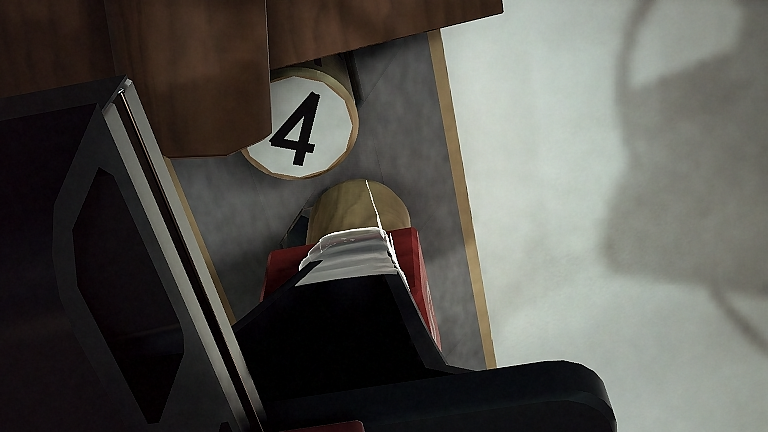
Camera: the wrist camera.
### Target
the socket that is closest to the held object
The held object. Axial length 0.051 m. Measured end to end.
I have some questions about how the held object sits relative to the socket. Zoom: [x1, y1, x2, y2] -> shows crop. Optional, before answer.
[200, 10, 550, 360]
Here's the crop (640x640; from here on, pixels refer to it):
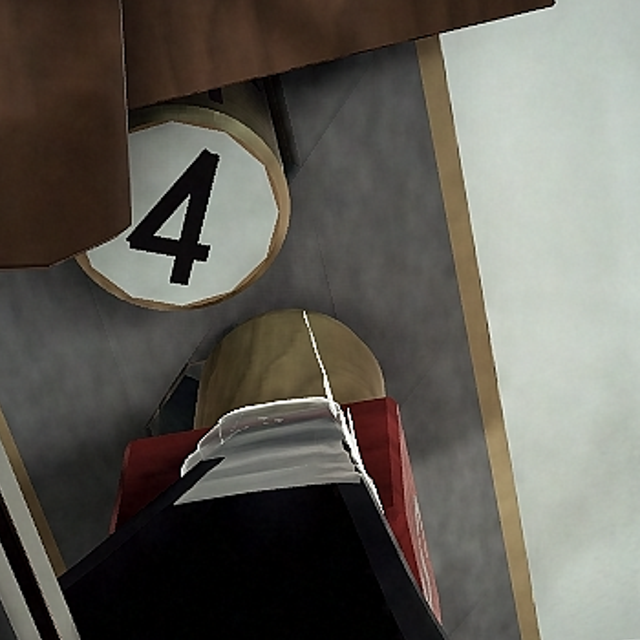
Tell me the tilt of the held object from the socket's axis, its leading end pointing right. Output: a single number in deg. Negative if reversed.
7
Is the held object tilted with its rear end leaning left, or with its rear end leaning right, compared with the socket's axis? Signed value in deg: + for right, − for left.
-7
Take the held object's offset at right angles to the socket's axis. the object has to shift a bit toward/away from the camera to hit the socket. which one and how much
away, 10.7 mm
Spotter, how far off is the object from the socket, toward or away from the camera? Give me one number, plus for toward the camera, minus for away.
+10.7 mm
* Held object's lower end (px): [292, 377]
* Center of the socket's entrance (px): [255, 440]
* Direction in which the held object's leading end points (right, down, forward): [-0.01, -0.54, 0.84]
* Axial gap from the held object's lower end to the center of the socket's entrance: 2.3 mm
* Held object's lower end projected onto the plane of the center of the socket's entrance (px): [290, 367]
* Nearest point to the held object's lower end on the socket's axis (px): [256, 450]
